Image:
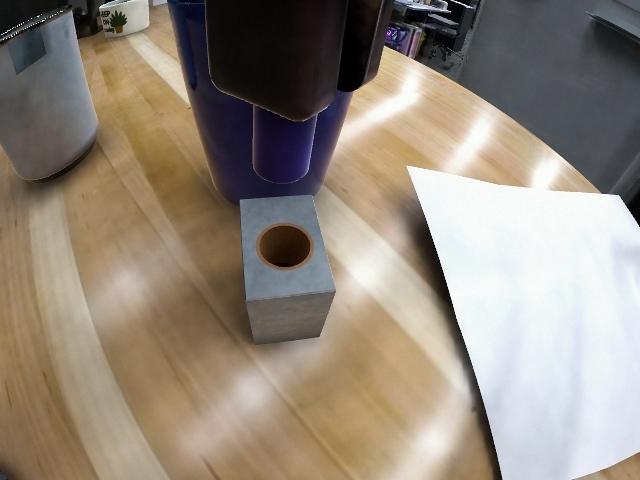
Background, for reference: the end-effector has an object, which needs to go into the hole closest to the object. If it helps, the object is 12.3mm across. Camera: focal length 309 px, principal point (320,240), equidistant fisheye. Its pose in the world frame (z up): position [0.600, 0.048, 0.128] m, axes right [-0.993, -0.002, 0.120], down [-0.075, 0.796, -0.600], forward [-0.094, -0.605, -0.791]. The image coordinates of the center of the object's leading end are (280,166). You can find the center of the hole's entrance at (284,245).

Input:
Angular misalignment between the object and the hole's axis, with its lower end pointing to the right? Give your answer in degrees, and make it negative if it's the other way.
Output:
-1.5
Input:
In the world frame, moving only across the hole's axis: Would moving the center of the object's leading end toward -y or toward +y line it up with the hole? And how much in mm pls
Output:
+y, 0.6 mm
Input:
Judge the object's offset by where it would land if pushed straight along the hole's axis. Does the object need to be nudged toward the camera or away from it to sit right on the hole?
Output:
Toward it
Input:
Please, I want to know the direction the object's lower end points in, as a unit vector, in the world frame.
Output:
[0.03, 0.01, -1.00]
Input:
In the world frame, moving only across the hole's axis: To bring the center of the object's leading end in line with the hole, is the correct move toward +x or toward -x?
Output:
-x
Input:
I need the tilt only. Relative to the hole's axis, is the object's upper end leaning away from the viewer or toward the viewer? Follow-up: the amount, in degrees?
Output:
Away, 0.2 degrees
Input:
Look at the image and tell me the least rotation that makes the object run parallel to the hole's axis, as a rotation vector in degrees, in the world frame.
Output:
[0, 1, 0]
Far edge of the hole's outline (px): (285,225)
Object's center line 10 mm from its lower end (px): (283,128)
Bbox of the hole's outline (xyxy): [259, 225, 310, 267]
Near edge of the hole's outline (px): (284,267)
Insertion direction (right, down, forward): [-0.12, 0.60, 0.79]
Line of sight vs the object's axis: 50.8 degrees
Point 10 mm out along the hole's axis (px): (286,223)
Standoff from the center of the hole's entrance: 28.7 mm
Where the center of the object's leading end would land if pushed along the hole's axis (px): (278,243)
